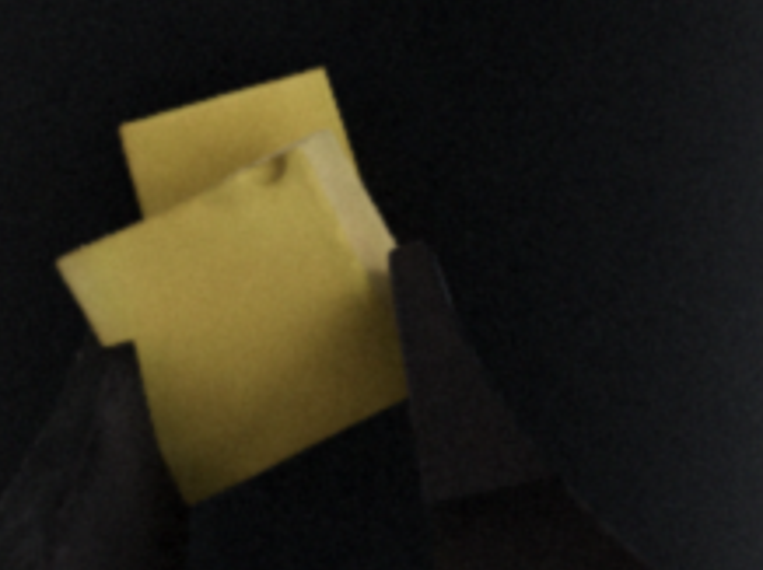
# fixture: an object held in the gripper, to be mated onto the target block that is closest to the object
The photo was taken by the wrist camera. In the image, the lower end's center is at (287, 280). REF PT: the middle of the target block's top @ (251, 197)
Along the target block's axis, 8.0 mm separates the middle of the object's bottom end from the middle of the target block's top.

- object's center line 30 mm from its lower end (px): (246, 322)
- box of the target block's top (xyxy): [116, 65, 386, 333]
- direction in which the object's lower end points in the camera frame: [0.11, -0.12, 0.99]
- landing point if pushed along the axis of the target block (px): (288, 281)
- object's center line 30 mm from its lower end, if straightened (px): (283, 271)
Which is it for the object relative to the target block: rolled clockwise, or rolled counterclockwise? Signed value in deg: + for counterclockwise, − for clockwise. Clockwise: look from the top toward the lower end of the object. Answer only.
12
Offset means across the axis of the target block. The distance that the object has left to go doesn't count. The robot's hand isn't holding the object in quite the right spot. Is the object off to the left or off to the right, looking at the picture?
It's off to the right.
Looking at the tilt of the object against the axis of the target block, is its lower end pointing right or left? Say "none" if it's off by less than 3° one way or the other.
right
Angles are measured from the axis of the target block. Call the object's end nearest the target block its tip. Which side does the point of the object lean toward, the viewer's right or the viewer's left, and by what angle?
The viewer's right, 9°
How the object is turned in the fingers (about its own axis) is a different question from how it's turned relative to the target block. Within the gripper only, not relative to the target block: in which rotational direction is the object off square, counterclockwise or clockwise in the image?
Counterclockwise
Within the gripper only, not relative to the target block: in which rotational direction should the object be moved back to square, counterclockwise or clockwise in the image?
Clockwise
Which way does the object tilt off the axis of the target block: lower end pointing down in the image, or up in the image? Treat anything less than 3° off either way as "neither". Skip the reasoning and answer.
up
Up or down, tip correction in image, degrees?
Down 12°
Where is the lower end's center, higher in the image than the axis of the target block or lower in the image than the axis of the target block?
lower
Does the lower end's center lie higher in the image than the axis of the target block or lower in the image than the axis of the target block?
lower
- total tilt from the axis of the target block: 15°
